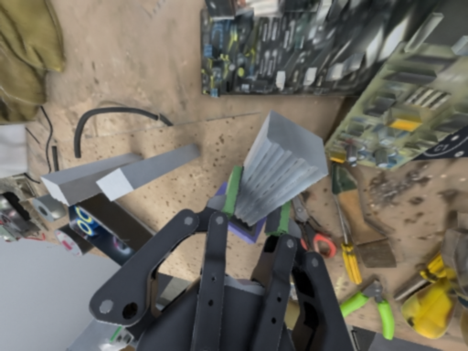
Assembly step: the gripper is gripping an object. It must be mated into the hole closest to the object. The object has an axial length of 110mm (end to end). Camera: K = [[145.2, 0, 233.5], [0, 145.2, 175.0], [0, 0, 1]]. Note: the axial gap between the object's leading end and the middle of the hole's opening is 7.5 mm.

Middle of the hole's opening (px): (241, 211)
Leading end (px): (239, 206)
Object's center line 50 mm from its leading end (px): (255, 187)
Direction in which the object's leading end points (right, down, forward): [-0.25, 0.51, 0.82]
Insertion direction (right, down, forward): [-0.22, 0.44, 0.87]
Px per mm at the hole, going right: 0.8
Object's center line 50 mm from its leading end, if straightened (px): (254, 191)
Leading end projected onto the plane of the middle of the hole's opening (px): (238, 208)
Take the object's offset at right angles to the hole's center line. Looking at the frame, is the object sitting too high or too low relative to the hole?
Too high
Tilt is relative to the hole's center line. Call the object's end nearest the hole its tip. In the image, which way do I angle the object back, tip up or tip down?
Tip up
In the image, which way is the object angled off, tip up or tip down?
Tip down
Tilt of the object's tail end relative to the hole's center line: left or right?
Right
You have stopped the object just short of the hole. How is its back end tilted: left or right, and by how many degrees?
Right, 2°
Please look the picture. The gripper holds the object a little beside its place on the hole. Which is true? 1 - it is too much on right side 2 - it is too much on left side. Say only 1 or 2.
2
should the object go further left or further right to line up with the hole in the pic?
further right
